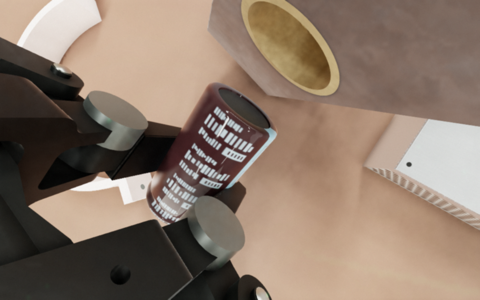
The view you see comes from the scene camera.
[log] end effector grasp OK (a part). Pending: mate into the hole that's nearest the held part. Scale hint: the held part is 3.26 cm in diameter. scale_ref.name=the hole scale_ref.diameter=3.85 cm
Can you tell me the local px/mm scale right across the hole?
2.8

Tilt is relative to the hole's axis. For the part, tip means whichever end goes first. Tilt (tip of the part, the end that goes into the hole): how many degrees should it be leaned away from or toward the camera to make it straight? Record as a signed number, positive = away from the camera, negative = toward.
20.0°

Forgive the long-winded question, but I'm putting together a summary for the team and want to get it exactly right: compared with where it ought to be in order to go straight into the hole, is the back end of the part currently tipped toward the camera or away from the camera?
Away

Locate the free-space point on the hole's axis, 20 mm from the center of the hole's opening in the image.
[249, 93]

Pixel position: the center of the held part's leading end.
[245, 107]

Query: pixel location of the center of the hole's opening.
[286, 51]

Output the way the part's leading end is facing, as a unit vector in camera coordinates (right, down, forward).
[0.57, -0.70, -0.44]

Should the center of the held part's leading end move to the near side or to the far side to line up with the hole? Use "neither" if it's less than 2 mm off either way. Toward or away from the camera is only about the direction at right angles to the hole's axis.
neither

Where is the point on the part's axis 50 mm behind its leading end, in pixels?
[187, 186]

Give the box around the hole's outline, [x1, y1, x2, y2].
[248, 1, 330, 89]

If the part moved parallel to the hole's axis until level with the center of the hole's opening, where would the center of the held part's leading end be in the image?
[290, 57]

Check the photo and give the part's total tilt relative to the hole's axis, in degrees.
20.7°
